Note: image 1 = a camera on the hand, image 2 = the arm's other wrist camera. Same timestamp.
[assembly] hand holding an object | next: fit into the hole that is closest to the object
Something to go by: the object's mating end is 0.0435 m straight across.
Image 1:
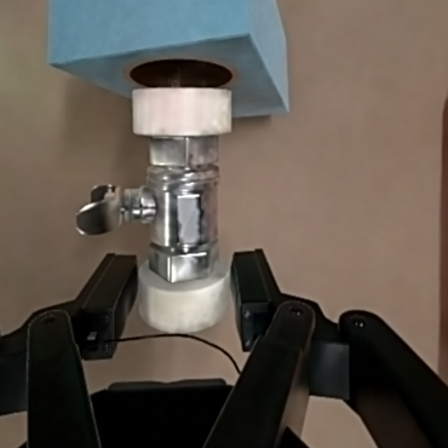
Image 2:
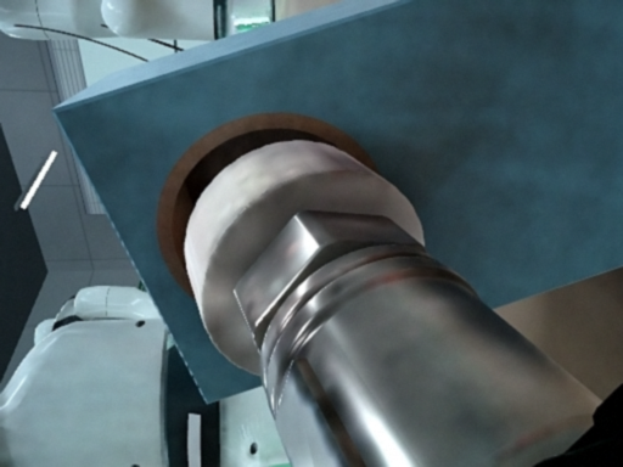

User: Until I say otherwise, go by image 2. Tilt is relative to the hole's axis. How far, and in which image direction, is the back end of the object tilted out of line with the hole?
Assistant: 12° to the right
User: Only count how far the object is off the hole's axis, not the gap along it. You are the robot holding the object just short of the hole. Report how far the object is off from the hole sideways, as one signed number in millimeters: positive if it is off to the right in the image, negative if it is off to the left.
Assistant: +1.9 mm
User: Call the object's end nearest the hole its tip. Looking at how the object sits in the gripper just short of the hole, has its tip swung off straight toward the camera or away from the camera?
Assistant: Its tip has swung 4° toward the camera.
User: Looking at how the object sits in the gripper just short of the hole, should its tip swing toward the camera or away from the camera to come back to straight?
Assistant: Its tip should swing 4° away from the camera.
